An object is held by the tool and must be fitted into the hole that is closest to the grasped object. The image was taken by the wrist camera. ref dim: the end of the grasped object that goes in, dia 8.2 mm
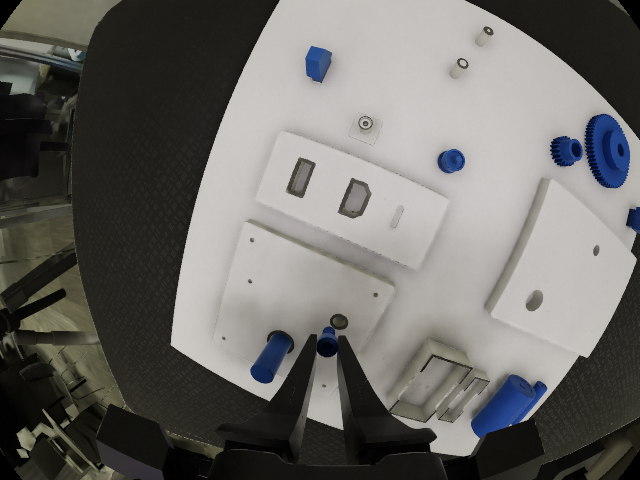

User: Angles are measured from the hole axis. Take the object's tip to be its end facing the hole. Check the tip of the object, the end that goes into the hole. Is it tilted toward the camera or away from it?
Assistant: Away from it
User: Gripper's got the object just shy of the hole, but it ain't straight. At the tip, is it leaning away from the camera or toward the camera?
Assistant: Away
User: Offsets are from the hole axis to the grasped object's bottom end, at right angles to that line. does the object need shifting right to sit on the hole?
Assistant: yes
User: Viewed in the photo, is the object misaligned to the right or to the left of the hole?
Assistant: Left
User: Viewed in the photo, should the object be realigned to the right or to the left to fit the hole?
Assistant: Right
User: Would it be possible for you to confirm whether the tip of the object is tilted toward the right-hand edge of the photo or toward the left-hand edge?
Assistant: It is tilted toward the left-hand edge.
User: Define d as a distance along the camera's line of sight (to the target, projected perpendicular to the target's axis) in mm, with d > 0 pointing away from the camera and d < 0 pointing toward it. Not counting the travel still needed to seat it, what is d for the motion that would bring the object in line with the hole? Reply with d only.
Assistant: -4.3
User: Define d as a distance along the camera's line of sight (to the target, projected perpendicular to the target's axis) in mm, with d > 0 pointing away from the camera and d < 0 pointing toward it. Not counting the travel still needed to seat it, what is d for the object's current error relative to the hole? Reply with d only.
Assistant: 4.3
